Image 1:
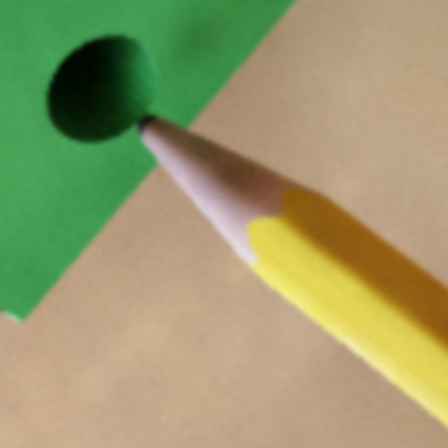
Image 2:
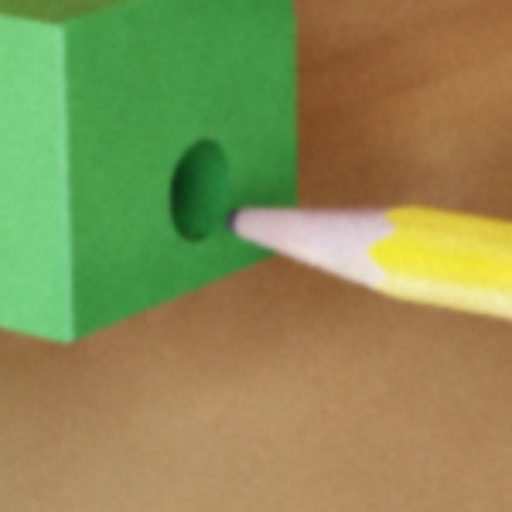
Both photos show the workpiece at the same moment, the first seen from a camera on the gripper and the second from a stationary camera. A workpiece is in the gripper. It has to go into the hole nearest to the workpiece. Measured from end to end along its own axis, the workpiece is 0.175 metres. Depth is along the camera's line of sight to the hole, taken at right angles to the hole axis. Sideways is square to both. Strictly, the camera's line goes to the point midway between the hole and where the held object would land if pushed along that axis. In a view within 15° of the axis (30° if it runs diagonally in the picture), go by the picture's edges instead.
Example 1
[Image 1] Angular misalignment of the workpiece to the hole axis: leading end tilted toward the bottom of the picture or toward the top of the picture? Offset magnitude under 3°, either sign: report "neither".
Down
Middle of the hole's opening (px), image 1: (103, 89)
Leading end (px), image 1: (144, 121)
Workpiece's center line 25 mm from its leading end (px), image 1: (377, 304)
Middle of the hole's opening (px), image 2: (200, 190)
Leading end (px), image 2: (227, 219)
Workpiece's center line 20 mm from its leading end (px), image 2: (436, 261)
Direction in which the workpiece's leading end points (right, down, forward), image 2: [-0.83, -0.17, 0.54]
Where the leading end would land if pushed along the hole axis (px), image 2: (201, 213)
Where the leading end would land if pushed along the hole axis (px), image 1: (122, 101)
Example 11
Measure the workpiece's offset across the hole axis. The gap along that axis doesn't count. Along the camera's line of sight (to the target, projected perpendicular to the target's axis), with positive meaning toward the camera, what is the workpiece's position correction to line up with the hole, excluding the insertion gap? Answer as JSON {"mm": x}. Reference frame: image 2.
{"mm": 0.8}
